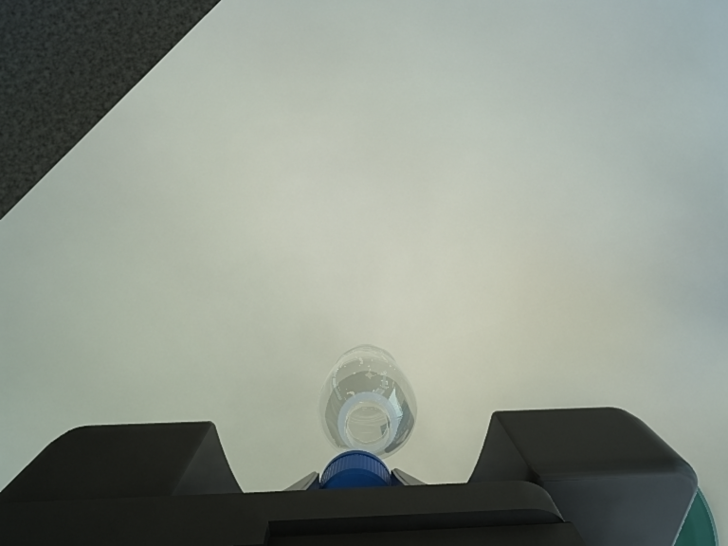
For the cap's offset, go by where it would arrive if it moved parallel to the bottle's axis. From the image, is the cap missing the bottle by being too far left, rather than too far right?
Yes
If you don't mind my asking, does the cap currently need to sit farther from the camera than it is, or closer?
closer
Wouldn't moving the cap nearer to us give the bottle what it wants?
Yes
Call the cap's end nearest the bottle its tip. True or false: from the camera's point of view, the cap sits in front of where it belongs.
False
